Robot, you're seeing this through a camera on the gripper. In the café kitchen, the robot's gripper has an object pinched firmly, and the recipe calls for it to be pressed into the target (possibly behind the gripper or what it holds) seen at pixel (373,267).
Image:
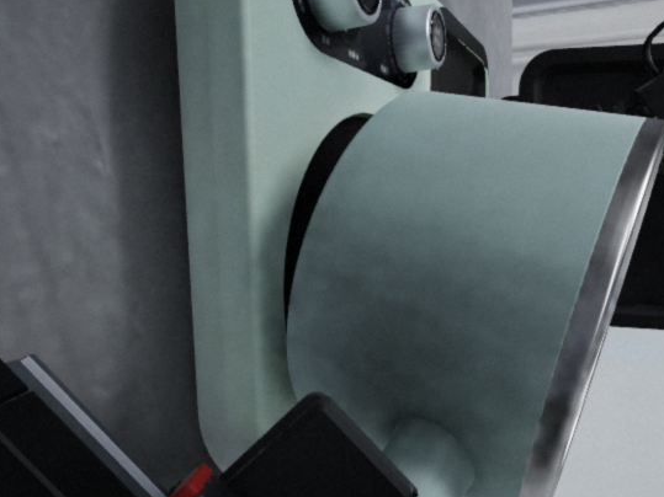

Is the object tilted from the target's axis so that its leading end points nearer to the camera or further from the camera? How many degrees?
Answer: further, 2°
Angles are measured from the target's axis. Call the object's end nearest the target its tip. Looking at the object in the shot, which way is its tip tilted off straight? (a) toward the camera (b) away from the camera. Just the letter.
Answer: b
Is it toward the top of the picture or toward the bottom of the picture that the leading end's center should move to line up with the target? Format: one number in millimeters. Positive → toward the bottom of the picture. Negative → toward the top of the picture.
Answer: 3
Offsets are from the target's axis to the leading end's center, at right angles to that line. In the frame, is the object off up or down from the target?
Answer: up
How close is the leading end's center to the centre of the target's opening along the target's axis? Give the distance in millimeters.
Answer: 23 mm
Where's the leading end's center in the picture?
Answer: (396, 263)
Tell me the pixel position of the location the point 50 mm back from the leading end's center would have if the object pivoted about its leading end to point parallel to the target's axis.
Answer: (505, 271)
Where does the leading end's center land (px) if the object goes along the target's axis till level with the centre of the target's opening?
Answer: (352, 260)
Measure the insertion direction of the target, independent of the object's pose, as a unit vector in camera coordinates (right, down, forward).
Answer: [-0.91, -0.05, 0.41]
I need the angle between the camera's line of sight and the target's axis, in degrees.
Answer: 65°
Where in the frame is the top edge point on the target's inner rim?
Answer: (383, 119)
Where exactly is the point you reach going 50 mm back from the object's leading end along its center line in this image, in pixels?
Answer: (499, 297)
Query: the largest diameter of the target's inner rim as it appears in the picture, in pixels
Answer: 311 px
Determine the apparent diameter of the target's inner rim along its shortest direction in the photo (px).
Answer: 137 px
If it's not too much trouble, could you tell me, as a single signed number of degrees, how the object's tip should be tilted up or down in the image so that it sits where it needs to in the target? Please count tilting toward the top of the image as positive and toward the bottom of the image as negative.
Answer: -13°
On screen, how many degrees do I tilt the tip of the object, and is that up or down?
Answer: 13°, down
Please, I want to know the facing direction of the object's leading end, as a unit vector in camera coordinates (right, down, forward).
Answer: [-0.86, -0.27, 0.44]
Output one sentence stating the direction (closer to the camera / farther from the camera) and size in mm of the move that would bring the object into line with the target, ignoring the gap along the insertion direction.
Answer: Move it 24 mm farther from the camera.
